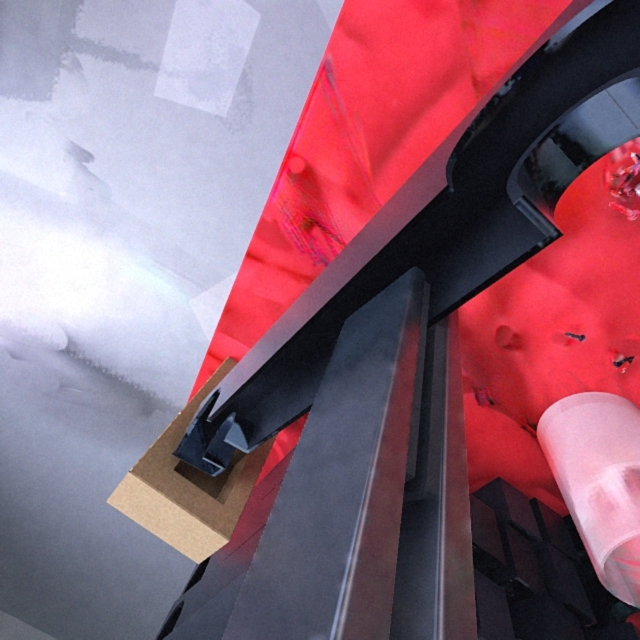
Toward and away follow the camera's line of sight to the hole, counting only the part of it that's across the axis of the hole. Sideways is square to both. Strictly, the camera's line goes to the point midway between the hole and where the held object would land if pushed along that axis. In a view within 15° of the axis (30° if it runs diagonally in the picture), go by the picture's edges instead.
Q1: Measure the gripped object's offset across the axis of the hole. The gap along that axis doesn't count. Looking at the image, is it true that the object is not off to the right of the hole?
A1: Yes
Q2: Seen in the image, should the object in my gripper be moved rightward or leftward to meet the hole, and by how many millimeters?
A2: Rightward, 10.1 mm
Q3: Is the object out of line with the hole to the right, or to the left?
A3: left
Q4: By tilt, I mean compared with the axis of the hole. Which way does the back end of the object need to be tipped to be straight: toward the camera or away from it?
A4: The back end needs to be tipped away from the camera.
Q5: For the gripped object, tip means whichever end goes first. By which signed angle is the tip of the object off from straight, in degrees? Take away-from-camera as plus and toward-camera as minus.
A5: +9°
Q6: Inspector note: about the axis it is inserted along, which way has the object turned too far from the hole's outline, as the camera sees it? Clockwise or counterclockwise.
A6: counterclockwise
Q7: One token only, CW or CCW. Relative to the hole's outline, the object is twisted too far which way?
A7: CCW
